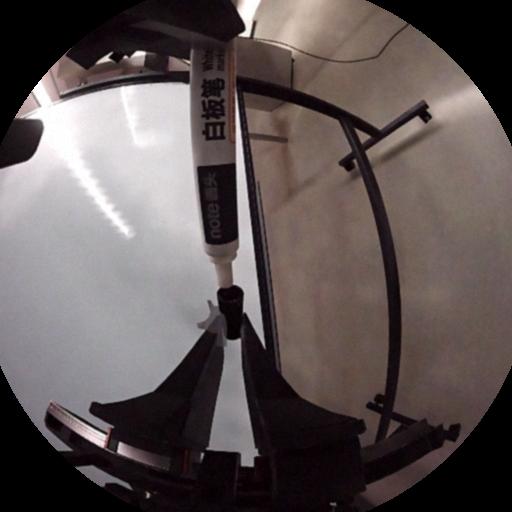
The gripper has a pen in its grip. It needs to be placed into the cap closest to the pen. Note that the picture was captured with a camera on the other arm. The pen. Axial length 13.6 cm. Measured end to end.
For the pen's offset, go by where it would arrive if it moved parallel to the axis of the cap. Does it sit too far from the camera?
No.
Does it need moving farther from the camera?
Yes.
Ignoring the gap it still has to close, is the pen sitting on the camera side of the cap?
Yes
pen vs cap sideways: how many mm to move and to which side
1.6 mm, right
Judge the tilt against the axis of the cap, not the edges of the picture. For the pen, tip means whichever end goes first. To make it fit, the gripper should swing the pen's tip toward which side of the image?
Left
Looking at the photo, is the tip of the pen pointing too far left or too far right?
It's pointing too far right.
